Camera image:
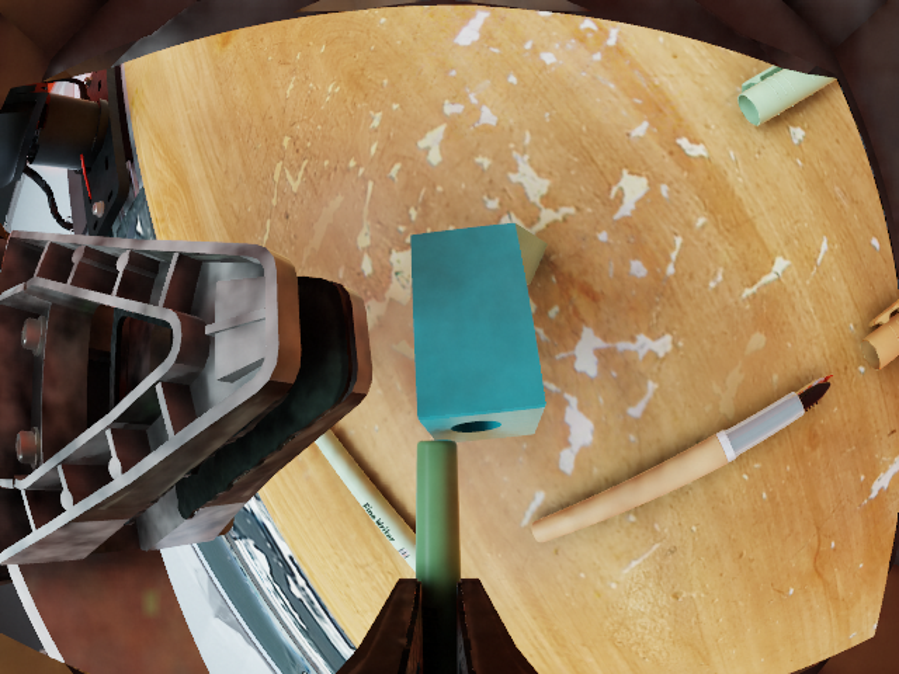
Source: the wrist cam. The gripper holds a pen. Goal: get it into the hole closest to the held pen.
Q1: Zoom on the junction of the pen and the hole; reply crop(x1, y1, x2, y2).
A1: crop(340, 380, 550, 590)
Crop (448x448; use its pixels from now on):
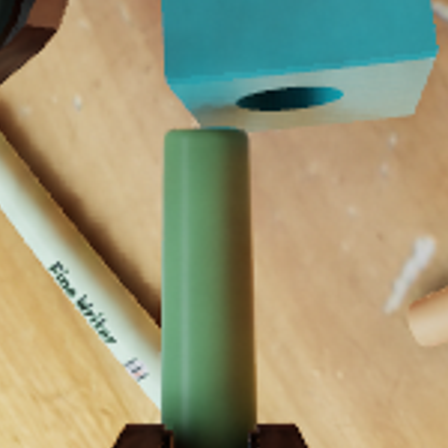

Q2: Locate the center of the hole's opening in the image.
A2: (289, 99)

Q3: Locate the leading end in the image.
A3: (206, 128)

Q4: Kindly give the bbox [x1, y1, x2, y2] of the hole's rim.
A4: [235, 86, 343, 111]

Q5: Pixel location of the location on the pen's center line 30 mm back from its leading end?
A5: (209, 399)

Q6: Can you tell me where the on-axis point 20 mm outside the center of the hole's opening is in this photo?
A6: (305, 287)

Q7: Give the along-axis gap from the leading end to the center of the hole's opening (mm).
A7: 2 mm

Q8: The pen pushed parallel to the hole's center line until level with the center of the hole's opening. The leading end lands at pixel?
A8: (205, 109)

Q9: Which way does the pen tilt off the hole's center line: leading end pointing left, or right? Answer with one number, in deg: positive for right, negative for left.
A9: 4

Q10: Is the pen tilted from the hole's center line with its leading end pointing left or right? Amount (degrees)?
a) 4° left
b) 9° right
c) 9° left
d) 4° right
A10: d

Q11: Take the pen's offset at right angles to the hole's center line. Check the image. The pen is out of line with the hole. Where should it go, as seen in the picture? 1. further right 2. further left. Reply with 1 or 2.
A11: 1

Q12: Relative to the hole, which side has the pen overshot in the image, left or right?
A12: Left

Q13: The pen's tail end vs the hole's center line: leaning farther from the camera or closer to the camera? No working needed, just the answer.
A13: farther

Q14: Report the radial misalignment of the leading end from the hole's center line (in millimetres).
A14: 9 mm
